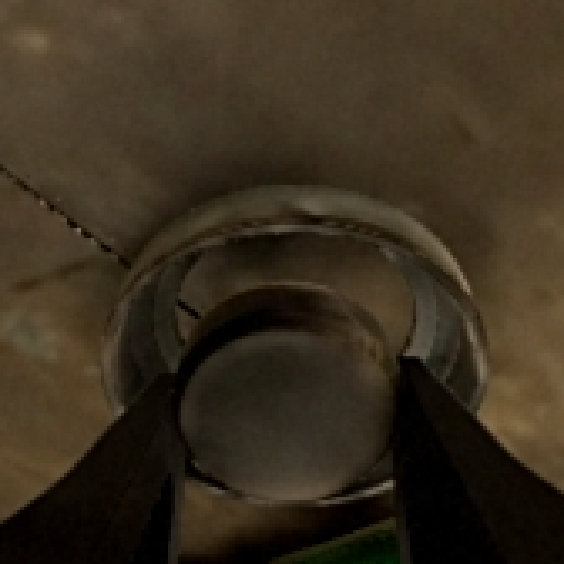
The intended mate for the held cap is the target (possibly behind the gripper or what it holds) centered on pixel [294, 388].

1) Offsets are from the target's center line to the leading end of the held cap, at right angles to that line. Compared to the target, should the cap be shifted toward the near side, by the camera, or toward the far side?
Toward the far side, 9 mm.
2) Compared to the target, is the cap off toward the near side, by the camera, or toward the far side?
Toward the near side, 9 mm.
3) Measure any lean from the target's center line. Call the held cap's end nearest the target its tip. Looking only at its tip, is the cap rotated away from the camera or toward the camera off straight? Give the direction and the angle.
Away from the camera, 10°
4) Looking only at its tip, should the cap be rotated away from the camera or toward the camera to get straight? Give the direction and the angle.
Toward the camera, 10°
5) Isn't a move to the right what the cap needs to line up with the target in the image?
Yes
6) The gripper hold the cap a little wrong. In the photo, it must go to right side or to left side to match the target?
Right side
